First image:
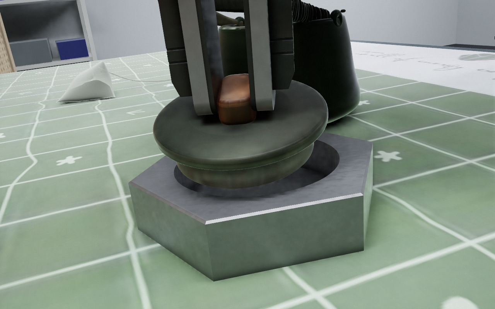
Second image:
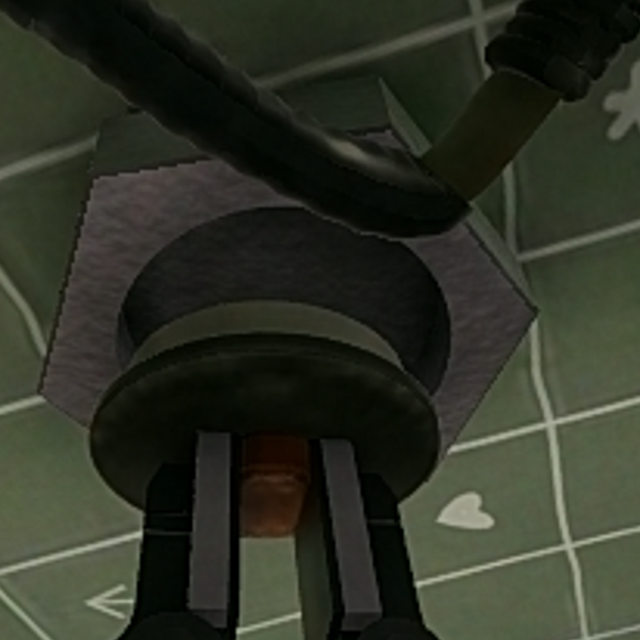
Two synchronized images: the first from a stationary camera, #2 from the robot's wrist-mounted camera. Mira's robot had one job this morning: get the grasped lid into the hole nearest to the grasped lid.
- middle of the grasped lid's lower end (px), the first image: (244, 146)
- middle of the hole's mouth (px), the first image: (255, 160)
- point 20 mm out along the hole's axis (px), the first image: (250, 107)
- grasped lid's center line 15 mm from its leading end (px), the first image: (238, 109)
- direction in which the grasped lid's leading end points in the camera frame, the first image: [0.12, 0.83, 0.54]
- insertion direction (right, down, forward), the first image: [0.10, 0.93, 0.34]
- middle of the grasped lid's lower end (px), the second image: (267, 392)
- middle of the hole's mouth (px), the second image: (286, 355)
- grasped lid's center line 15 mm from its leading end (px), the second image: (268, 463)
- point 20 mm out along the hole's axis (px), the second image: (292, 430)
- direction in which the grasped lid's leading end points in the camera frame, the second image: [-0.06, -0.84, 0.55]
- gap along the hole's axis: 6.8 mm
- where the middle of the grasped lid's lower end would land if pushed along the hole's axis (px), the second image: (266, 368)
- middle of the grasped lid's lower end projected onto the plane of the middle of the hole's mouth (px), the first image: (246, 164)
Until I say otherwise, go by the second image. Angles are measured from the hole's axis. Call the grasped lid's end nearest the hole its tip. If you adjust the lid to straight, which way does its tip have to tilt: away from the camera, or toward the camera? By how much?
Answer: Away from the camera, 13 degrees
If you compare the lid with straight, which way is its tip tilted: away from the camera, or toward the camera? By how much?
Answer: Toward the camera, 13 degrees
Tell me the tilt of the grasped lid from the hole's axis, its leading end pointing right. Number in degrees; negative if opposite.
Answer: 2
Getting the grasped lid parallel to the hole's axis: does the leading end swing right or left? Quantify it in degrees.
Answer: 2° left
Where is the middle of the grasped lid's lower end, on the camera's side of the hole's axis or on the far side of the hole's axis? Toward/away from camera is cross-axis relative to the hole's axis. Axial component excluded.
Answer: far side
